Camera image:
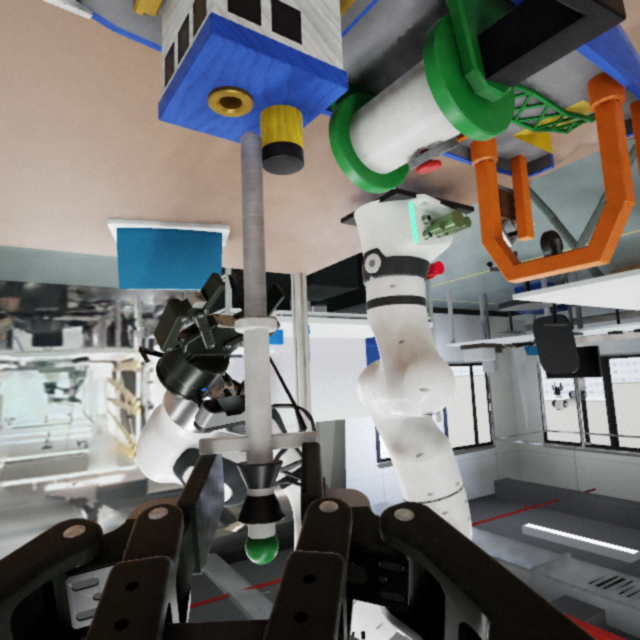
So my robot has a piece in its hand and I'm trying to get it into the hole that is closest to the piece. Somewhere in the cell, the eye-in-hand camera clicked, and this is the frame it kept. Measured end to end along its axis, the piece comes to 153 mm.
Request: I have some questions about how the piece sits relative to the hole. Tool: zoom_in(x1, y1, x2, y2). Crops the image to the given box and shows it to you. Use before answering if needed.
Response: zoom_in(170, 80, 310, 220)
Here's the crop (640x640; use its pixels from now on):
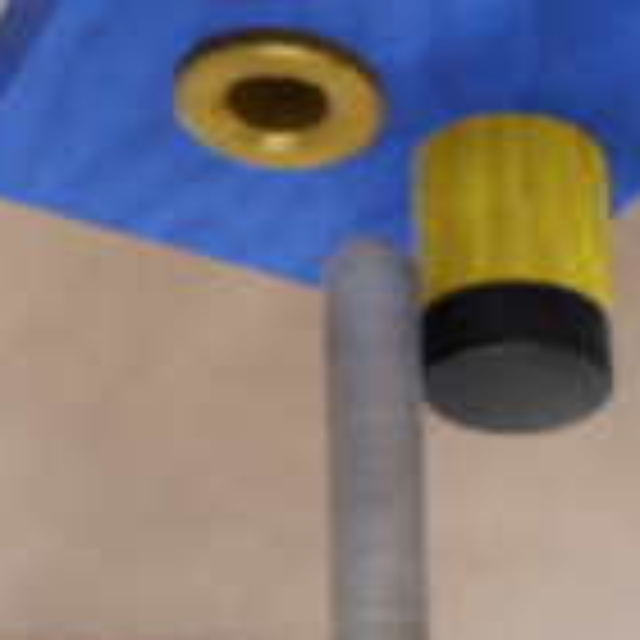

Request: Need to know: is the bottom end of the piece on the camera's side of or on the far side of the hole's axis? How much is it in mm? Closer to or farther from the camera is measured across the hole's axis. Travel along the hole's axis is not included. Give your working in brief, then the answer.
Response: Leading end at (369, 250), hole at (277, 114)
Gap along the axis ≈ 9.8 mm
Pushed straight in, it lands at (367, 142)
Its miss has a component of 23.5 px away from the camera
Scale that way ≈ 6.98 px/mm
Offset = 23.5 / 6.98 = 3.4 mm
Answer: 3.4 mm to the far side

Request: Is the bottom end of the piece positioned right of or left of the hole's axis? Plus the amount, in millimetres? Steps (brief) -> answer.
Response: Leading end at (369, 250), hole at (277, 114)
Gap along the axis ≈ 9.8 mm
Pushed straight in, it lands at (367, 142)
Its miss has a component of 88.7 px right
Scale that way ≈ 12.19 px/mm
Offset = 88.7 / 12.19 = 7.3 mm
Answer: 7.3 mm right

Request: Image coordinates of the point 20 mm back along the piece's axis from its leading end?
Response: (375, 474)

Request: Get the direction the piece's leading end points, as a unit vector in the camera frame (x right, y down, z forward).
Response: [-0.05, -0.98, 0.17]
